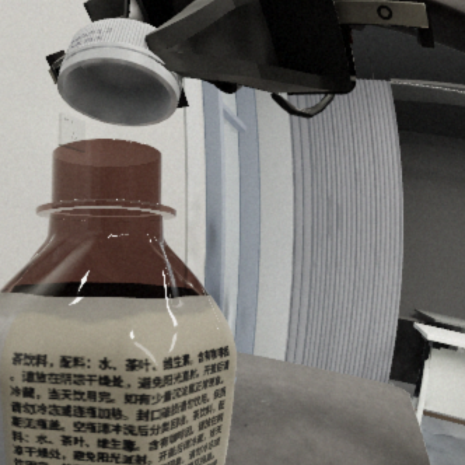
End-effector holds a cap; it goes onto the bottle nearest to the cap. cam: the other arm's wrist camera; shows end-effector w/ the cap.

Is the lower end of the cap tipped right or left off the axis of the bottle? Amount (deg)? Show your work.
Lower end at [116, 96]
10 mm back along its center line: [123, 68]
If it were straight, that would be at [116, 63]
The difference has a component of 7.1 px right
At about 4.0 px/mm, that's 7.1 / 4.0 = 1.8 mm
Its tail end leans asin(1.8 / 10) = 10° that way, so its lower end points left
Answer: 10° left
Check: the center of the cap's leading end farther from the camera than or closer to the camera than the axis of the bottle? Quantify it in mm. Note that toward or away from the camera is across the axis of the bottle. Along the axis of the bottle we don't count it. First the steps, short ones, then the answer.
Lower end at [116, 96], bottle at [107, 154]
Gap along the axis ≈ 17.6 mm
Pushed straight on, it lands at [115, 160]
Its miss has a component of 6.1 px farther from the camera
Scale that way ≈ 1.11 px/mm
Offset = 6.1 / 1.11 = 5.5 mm
Answer: 5.5 mm farther
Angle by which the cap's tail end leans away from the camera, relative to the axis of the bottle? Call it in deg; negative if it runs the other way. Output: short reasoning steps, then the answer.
Lower end at [116, 96]
10 mm back along its center line: [123, 68]
If it were straight, that would be at [116, 63]
The difference has a component of 3.2 px farther from the camera
At about 1.76 px/mm, that's 3.2 / 1.76 = 1.8 mm
Its tail end leans asin(1.8 / 10) = 10° that way, so its lower end points closer to the camera
Answer: 10
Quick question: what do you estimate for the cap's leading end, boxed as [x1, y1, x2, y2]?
[56, 58, 177, 127]
